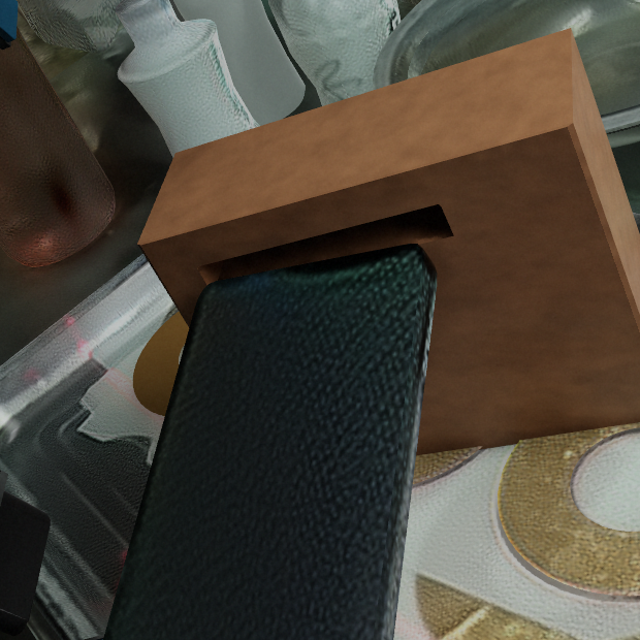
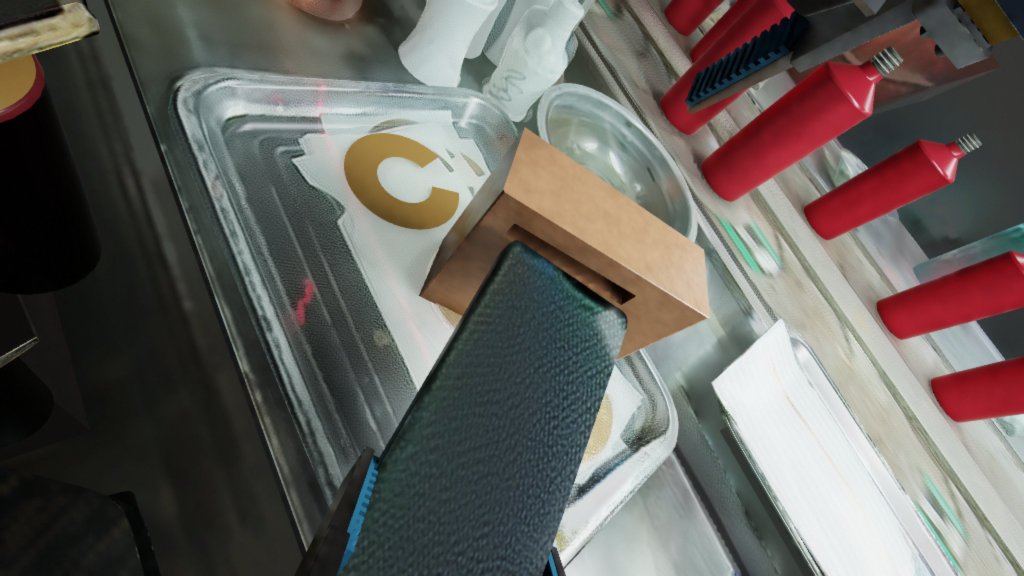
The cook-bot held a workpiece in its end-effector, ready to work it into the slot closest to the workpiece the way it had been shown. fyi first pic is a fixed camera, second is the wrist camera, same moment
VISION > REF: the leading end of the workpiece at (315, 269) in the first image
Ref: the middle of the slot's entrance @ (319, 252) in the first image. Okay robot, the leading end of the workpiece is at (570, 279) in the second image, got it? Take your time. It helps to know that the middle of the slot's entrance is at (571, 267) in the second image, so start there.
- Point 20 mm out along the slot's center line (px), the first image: (309, 294)
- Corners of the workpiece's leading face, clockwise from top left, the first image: (208, 279), (419, 239), (432, 258), (223, 295)
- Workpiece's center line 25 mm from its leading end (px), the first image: (300, 339)
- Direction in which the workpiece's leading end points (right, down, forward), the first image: [0.24, -0.82, 0.52]
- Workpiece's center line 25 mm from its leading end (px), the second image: (552, 319)
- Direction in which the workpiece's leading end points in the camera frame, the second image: [0.42, -0.79, 0.45]
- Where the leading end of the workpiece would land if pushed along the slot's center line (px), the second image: (572, 266)
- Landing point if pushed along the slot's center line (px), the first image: (319, 250)
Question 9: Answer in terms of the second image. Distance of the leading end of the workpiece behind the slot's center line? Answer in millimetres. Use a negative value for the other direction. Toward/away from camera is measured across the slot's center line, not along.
0
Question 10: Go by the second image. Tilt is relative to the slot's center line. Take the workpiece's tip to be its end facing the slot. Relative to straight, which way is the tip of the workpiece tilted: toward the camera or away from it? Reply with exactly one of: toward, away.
toward
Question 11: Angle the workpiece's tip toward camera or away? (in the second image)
away
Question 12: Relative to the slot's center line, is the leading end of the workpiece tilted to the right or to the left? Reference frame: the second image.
Right
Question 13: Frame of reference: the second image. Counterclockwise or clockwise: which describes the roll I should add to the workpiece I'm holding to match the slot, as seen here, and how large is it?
Clockwise, 3°.
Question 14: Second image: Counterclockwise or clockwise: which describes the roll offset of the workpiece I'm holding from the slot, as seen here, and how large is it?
Counterclockwise, 3°.
